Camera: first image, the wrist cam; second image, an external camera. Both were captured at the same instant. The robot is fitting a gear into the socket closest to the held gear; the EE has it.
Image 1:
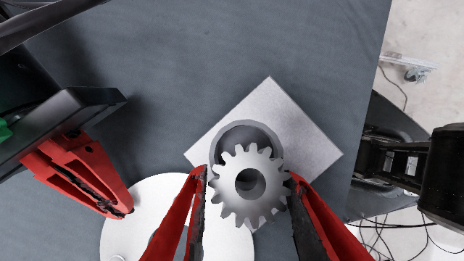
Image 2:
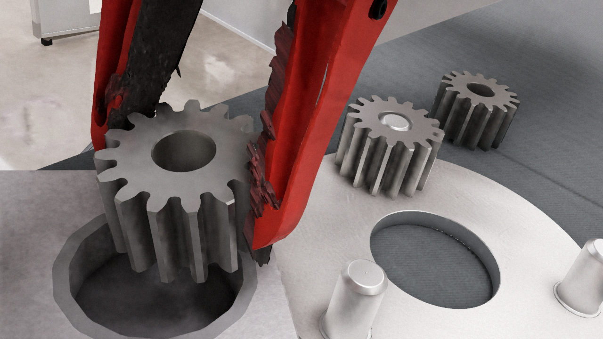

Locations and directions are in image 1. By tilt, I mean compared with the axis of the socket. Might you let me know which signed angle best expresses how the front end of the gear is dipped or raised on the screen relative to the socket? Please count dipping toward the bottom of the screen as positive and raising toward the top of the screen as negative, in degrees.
+10°

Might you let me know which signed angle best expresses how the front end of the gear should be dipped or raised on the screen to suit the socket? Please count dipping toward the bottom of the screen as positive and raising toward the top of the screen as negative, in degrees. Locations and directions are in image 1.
-10°

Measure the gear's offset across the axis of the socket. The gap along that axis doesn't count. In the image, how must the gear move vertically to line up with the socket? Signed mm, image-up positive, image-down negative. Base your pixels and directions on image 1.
+13.4 mm

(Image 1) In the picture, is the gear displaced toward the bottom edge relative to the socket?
Yes

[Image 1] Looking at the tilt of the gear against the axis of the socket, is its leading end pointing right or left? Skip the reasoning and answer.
Left

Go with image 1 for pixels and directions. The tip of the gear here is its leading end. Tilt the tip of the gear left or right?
Right

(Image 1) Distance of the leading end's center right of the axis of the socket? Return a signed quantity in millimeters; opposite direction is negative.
-0.1

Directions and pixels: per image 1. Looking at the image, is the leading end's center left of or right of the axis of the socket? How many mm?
0.1 mm left

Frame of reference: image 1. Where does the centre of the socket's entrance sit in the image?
(245, 156)

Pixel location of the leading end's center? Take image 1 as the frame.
(245, 178)

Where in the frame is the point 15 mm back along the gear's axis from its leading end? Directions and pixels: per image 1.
(248, 181)

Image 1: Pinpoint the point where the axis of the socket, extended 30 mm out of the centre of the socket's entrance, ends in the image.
(246, 164)

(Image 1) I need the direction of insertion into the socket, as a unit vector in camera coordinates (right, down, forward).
[0.06, 0.02, 1.00]

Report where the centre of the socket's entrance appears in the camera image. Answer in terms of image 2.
(159, 267)

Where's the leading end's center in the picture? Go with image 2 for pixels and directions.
(192, 220)

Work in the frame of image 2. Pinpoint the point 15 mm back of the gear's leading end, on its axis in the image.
(187, 181)

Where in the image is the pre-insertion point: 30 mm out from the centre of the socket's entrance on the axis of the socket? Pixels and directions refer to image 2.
(164, 178)

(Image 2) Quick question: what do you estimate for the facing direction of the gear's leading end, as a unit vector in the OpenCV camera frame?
[-0.05, 0.73, 0.68]

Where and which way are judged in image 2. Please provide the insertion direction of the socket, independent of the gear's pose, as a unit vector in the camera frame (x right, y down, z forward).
[-0.19, 0.79, 0.58]

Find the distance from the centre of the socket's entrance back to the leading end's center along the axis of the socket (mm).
7.3

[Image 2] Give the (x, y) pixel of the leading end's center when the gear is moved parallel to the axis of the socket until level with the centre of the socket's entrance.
(190, 239)

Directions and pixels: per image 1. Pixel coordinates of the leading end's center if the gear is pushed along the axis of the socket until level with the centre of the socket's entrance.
(245, 175)

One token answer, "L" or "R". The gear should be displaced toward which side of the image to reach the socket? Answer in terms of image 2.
L

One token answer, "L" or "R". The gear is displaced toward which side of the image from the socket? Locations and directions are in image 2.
R
